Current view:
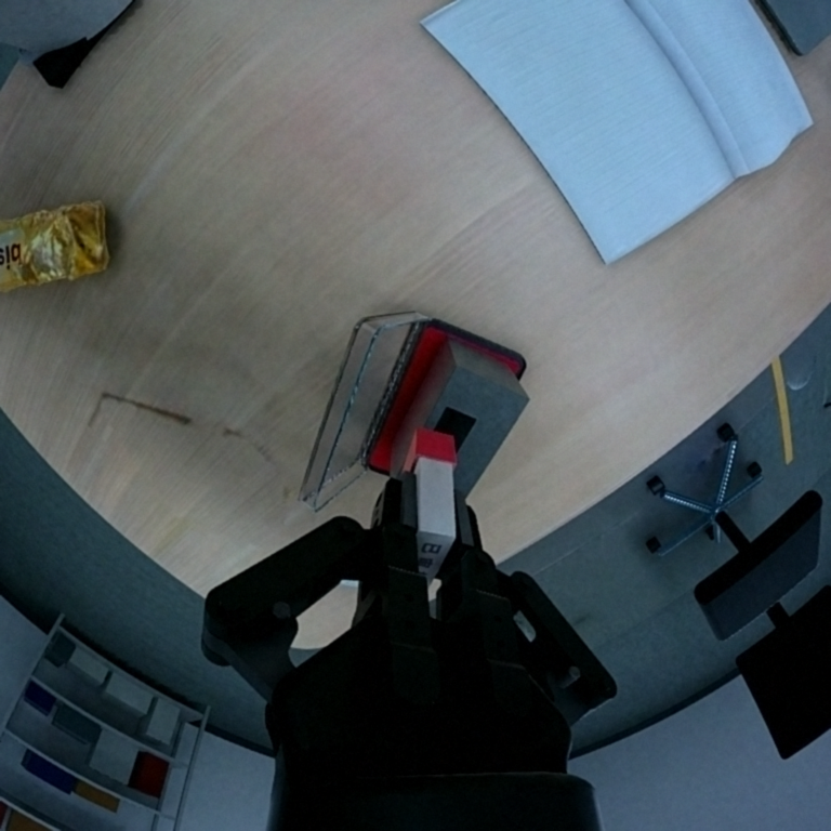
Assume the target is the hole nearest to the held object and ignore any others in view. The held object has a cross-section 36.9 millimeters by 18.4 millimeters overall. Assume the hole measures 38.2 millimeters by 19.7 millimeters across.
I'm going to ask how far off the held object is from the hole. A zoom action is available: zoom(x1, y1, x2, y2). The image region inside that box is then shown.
zoom(270, 280, 560, 570)
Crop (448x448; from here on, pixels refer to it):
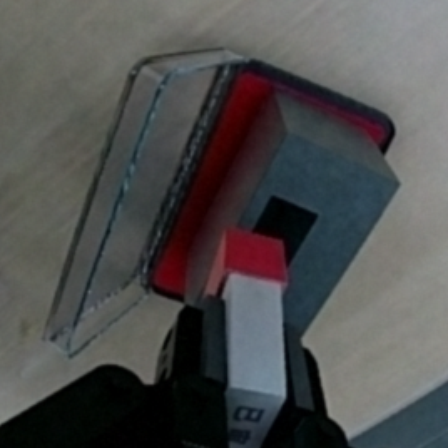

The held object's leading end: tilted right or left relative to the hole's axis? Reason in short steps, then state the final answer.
Leading end at (238, 279)
50 mm back along its center line: (237, 394)
If it were straight, that would be at (245, 386)
The difference has a component of 8.4 px left
At about 3.88 px/mm, that's 8.4 / 3.88 = 2.2 mm
Its back end leans asin(2.2 / 50) = 3° that way, so its leading end points right
Final answer: right

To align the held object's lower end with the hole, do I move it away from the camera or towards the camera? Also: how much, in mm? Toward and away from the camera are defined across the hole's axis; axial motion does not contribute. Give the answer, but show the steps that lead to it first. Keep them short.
Leading end at (238, 279), hole at (272, 246)
Gap along the axis ≈ 33.9 mm
Pushed straight in, it lands at (234, 229)
Its miss has a component of 21.5 px towards the camera
Scale that way ≈ 2.34 px/mm
Offset = 21.5 / 2.34 = 9.2 mm
Final answer: away, 9.2 mm

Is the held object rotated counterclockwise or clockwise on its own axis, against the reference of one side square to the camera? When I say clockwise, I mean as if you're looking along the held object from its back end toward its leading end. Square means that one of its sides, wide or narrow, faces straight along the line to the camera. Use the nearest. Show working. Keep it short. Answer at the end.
Across its leading end, its midline runs from (210, 273) to (265, 286)
Square to the camera, that would run from (209, 279) to (266, 279)
So it's rolled about 16° clockwise
Final answer: clockwise

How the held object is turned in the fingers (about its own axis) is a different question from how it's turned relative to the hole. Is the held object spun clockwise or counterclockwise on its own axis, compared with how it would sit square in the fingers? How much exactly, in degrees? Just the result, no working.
counterclockwise, 9°

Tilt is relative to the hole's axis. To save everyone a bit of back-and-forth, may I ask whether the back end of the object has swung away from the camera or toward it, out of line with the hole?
Away

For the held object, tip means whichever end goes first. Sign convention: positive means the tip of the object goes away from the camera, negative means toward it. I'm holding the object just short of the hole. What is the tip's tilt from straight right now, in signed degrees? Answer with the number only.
-3

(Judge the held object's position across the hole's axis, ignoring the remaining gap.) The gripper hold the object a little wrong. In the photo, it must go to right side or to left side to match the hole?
Right side

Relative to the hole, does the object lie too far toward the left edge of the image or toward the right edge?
It lies too far toward the left edge.

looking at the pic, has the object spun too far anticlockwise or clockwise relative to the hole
anticlockwise

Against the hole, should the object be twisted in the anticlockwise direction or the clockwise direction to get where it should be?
clockwise

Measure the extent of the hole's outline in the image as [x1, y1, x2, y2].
[226, 194, 319, 293]

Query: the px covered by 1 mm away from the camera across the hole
2.3

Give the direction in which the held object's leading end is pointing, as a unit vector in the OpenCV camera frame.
[0.02, -0.50, 0.86]

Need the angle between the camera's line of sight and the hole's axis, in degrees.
31°

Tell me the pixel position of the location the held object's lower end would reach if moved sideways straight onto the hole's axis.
(280, 298)
